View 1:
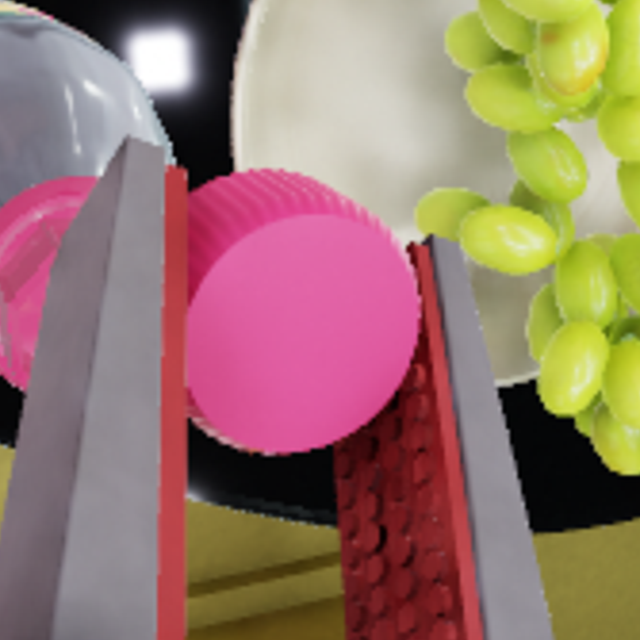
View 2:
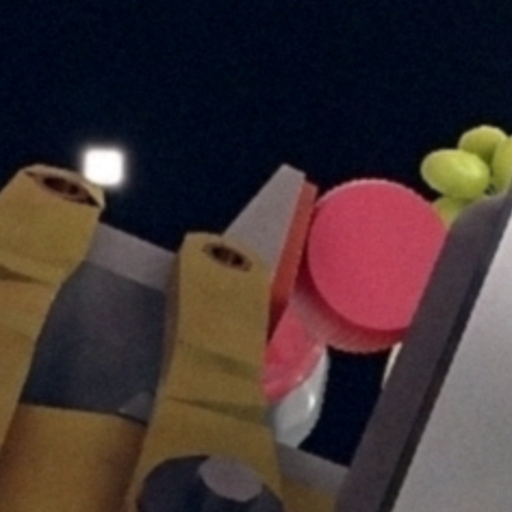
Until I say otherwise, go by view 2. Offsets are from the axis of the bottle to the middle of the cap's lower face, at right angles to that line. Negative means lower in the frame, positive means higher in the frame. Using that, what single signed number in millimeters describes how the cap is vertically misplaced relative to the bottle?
+6.9 mm
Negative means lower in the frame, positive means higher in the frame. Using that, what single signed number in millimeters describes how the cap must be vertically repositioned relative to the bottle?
-6.9 mm
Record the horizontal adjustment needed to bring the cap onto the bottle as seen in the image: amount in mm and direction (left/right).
16.5 mm left
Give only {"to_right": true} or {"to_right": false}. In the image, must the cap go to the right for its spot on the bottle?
{"to_right": false}
